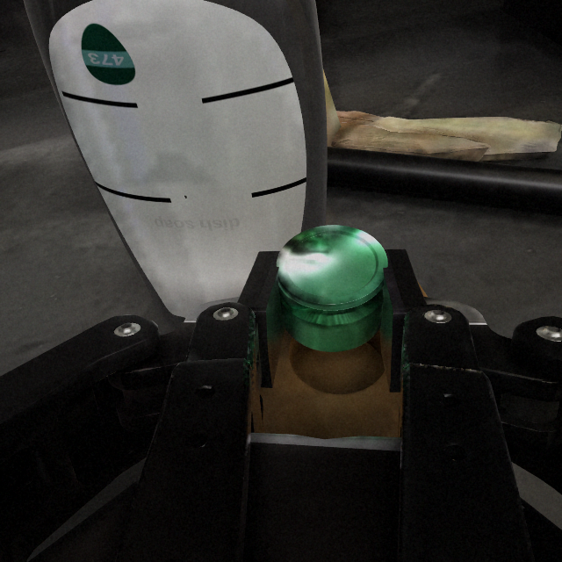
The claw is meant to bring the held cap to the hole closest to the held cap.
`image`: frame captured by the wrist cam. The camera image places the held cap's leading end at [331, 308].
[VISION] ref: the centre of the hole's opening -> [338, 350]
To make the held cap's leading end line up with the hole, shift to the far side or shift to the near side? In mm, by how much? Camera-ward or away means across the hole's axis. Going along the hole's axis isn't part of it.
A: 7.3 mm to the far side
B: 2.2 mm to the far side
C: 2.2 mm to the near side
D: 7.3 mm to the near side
B
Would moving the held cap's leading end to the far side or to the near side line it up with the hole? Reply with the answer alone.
Far side
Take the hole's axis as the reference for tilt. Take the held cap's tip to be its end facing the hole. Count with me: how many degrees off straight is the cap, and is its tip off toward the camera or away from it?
3 degrees, away from the camera.
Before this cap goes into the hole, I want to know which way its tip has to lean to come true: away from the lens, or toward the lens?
Toward the lens
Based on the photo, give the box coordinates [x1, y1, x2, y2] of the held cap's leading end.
[280, 271, 384, 352]
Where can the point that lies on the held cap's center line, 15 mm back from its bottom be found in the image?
[330, 274]
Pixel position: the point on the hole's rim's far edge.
[337, 313]
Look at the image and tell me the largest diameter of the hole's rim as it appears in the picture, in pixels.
100 px
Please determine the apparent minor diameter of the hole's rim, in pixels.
81 px
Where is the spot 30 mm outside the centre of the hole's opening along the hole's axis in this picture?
[337, 287]
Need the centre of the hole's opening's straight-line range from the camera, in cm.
15.7 cm
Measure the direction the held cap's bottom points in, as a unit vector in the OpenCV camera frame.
[0.10, 0.67, 0.74]
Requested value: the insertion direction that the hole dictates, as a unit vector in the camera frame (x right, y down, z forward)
[0.09, 0.71, 0.70]
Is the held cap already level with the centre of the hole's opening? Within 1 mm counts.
No
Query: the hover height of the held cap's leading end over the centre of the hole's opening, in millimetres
23.5 mm
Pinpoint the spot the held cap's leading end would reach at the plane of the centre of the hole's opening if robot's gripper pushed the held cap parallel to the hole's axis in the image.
[333, 356]
